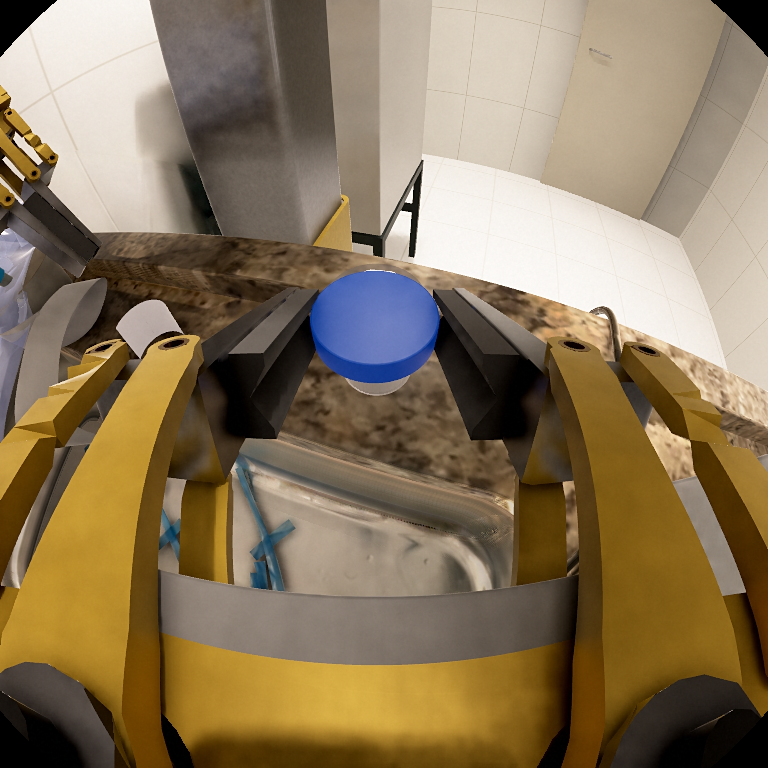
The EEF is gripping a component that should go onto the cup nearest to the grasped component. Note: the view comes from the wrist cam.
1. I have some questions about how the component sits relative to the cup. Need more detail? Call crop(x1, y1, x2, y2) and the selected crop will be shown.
crop(220, 160, 570, 510)
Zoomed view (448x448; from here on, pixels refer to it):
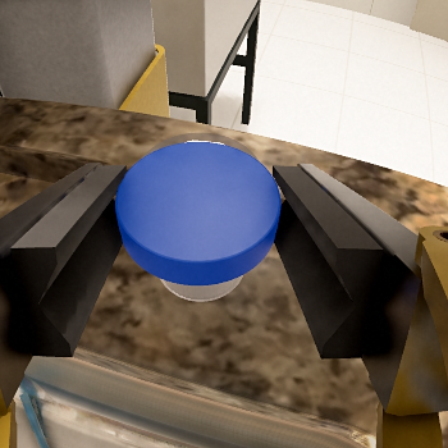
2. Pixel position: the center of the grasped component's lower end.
(198, 218)
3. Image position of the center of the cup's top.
(199, 179)
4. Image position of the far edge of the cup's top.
(197, 139)
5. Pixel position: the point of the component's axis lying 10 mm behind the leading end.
(198, 194)
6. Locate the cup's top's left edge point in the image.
(140, 181)
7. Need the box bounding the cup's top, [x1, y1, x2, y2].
[141, 139, 257, 225]
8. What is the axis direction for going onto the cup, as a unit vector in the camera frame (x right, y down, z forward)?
[0.00, 0.47, 0.88]
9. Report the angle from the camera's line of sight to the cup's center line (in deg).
42
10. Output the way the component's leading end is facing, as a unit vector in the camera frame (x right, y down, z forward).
[-0.02, 0.52, 0.85]
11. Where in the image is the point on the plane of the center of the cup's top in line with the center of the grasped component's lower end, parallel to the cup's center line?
(198, 236)
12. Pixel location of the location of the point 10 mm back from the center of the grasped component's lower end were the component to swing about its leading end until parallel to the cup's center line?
(197, 196)
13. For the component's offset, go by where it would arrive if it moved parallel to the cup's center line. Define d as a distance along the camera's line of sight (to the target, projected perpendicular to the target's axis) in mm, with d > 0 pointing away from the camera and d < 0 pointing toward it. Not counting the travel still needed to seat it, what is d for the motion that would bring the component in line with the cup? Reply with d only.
24
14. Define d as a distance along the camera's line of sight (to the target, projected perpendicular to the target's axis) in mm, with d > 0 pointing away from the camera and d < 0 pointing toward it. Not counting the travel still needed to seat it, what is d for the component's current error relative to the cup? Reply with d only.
-24
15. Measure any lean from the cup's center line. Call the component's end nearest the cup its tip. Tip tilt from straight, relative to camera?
3° toward the camera.
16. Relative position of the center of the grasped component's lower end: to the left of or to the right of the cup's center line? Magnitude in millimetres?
1 mm left
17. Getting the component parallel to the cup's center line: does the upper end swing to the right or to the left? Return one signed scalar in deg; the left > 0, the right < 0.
1
